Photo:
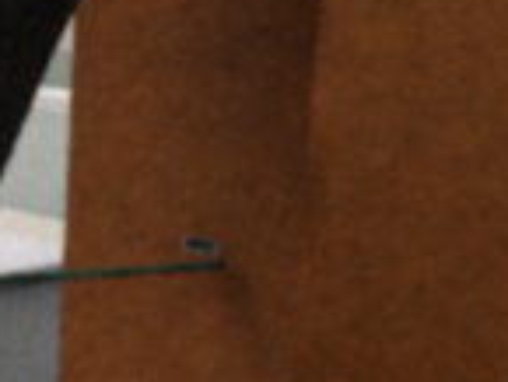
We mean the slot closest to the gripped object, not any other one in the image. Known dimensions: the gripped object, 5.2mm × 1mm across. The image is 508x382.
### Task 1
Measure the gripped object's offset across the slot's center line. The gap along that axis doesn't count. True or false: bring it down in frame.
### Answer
False
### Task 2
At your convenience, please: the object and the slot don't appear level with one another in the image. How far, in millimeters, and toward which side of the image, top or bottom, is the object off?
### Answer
Toward the bottom, 2.4 mm
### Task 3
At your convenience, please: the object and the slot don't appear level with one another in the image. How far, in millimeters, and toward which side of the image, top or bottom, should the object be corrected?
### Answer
Toward the top, 2.4 mm
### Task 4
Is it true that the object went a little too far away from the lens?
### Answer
No
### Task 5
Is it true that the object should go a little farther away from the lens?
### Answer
Yes
